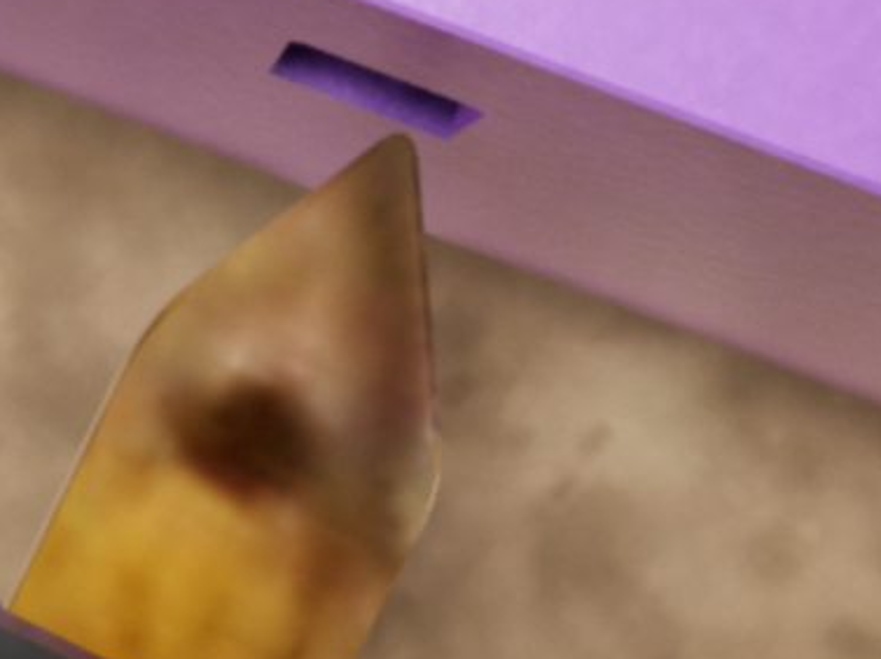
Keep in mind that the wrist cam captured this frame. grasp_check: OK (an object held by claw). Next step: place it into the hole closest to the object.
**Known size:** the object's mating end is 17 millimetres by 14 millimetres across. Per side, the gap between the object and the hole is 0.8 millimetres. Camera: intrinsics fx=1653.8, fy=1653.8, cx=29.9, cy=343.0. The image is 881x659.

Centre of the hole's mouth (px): (372, 91)
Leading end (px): (388, 151)
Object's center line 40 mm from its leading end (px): (203, 548)
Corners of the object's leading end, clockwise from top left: (389, 123), (426, 141), (387, 177), (353, 161)
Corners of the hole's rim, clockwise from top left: (291, 39), (488, 113), (446, 139), (268, 72)
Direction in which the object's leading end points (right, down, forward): [0.44, -0.89, 0.14]
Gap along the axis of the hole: 5.3 mm
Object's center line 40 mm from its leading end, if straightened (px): (233, 561)
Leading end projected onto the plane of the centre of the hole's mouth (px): (409, 97)
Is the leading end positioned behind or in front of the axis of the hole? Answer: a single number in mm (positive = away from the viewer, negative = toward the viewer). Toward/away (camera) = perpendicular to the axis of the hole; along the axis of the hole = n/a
-2.3
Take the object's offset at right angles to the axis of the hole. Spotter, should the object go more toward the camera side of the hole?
No
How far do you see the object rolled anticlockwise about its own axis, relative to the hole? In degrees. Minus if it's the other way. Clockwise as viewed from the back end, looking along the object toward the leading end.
0
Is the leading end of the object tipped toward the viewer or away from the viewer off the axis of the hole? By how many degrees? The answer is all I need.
Away, 7°
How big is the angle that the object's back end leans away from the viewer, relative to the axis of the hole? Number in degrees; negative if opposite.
-7
